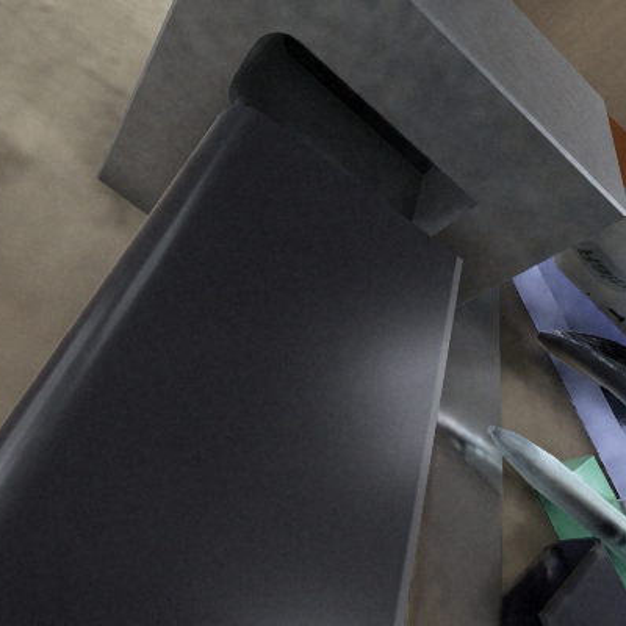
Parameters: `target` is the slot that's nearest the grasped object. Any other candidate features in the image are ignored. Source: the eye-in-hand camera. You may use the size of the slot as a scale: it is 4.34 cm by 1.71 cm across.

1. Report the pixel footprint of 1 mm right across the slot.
6.0

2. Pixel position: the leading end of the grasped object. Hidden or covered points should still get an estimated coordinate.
(325, 210)

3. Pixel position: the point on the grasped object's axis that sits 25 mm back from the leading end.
(274, 337)

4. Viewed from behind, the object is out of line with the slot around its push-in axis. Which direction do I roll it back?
Clockwise

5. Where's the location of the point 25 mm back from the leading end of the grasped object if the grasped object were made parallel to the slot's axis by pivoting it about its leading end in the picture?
(275, 326)

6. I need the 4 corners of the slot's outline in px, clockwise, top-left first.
(271, 15), (478, 203), (403, 255), (217, 102)

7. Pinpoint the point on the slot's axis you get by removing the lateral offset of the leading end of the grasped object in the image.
(329, 191)

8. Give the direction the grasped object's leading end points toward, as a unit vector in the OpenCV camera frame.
[0.32, -0.77, 0.56]

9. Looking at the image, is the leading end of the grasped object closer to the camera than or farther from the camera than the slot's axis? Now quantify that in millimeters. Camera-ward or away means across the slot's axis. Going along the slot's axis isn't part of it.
4 mm farther

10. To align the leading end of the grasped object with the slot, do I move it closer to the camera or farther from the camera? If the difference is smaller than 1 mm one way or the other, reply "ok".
closer

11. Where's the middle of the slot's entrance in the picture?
(346, 152)

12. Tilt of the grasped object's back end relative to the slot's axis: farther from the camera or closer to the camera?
farther

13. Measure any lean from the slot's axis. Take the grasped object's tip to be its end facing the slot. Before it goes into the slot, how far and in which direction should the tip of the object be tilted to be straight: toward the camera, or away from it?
5° away from the camera

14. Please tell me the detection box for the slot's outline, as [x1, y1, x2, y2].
[217, 15, 478, 255]

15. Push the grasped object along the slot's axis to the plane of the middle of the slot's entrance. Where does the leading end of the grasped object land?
(342, 171)
